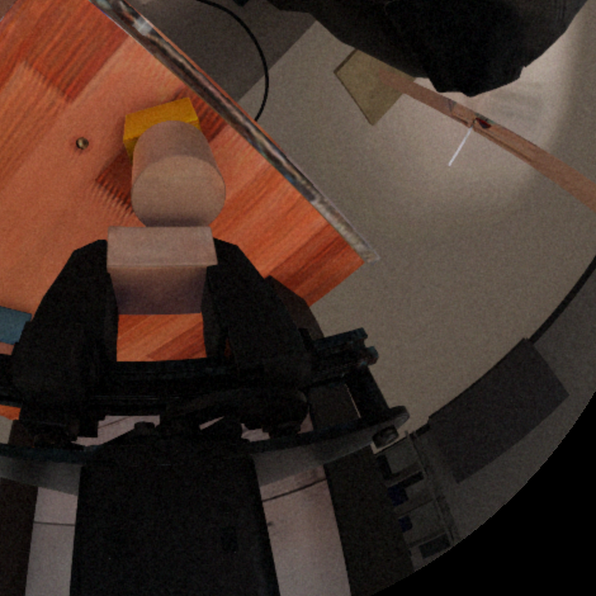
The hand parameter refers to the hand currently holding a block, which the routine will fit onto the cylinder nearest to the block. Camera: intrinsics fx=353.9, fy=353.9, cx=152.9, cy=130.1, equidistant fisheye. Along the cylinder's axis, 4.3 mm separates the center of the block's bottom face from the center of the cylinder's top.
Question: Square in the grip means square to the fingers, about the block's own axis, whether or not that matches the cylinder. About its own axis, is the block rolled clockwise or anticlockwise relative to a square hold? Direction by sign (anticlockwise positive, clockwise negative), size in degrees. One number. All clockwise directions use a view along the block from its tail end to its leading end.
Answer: -6
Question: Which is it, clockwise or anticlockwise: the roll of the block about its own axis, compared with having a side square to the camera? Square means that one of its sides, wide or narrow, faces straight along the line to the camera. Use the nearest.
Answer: Clockwise
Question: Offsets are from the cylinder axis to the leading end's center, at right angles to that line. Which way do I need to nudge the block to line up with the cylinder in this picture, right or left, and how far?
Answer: Right, 8.6 mm
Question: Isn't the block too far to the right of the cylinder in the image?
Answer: No
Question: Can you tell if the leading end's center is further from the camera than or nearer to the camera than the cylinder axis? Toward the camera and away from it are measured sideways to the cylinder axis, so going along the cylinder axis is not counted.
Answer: Further
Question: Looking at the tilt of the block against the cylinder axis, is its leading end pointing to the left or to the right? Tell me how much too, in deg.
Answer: 0°
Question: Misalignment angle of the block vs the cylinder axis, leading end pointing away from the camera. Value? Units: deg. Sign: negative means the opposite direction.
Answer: -12
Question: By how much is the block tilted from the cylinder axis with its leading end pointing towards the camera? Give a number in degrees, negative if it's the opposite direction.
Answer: 12
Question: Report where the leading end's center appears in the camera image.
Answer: (156,254)
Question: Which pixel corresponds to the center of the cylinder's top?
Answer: (179,198)
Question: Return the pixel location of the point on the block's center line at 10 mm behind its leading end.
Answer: (158,281)
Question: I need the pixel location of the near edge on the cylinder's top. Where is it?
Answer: (175,155)
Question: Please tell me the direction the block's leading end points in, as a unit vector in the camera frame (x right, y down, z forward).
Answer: [-0.05, -0.55, 0.83]
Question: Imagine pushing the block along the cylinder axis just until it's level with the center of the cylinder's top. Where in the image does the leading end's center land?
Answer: (156,246)
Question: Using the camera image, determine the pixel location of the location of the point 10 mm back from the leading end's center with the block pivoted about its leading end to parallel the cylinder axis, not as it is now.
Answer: (157,276)
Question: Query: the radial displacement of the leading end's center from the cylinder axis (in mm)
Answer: 19.6
